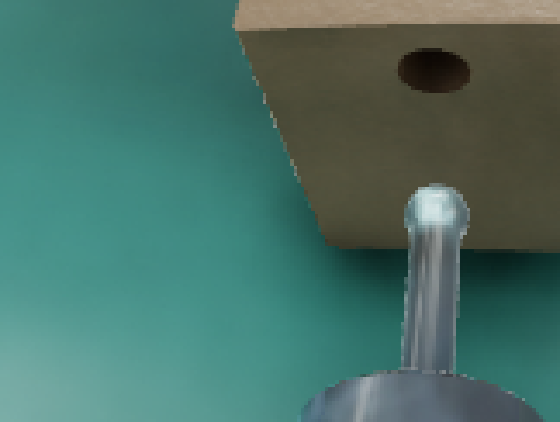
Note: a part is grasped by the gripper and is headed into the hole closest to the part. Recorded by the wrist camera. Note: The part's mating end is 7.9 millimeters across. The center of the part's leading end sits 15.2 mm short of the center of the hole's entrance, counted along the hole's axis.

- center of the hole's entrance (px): [434, 72]
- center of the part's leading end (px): [438, 192]
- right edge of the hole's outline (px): [471, 75]
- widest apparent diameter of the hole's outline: 75 px
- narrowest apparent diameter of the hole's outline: 45 px
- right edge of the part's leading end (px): [464, 194]
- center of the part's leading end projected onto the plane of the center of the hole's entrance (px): [447, 93]

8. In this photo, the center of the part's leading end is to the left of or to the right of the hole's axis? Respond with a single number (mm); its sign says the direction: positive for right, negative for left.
+2

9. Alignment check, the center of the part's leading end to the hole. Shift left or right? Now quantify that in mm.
left, 2 mm

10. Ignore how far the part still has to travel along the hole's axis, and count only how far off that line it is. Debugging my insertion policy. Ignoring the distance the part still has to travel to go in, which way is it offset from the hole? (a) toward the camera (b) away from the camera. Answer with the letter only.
b

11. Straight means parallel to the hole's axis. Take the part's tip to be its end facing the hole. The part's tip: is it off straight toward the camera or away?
Away, by 9°.
